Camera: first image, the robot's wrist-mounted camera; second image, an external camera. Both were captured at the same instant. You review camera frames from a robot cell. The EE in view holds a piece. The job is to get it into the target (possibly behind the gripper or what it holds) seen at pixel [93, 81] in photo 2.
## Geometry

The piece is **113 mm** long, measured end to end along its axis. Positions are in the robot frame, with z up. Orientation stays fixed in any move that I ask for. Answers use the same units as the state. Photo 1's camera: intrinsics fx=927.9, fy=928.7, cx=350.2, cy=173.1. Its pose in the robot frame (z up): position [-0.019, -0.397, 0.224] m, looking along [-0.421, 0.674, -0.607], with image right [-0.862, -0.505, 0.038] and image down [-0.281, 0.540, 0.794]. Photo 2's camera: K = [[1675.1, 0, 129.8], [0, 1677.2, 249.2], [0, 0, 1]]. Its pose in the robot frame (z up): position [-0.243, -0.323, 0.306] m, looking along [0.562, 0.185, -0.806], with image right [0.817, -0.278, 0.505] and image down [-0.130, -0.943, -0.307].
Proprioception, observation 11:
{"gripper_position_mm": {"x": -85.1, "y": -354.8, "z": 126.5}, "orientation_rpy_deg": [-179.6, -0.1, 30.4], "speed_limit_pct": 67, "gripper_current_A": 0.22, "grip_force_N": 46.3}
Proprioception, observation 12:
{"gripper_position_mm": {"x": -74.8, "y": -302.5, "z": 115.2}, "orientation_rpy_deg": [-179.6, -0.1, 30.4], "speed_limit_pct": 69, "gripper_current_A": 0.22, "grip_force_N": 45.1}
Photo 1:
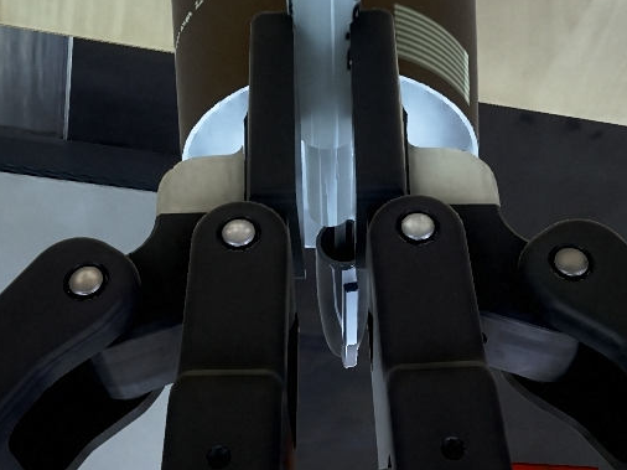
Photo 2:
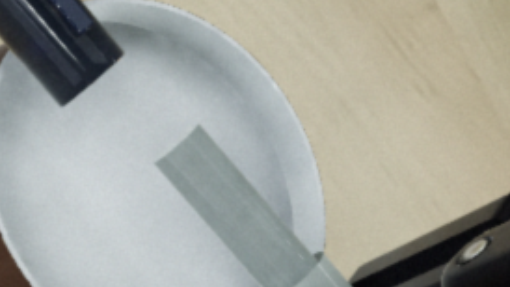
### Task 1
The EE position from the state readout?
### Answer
{"x": -74.8, "y": -302.5, "z": 115.2}

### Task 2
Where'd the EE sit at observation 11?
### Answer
{"x": -85.1, "y": -354.8, "z": 126.5}
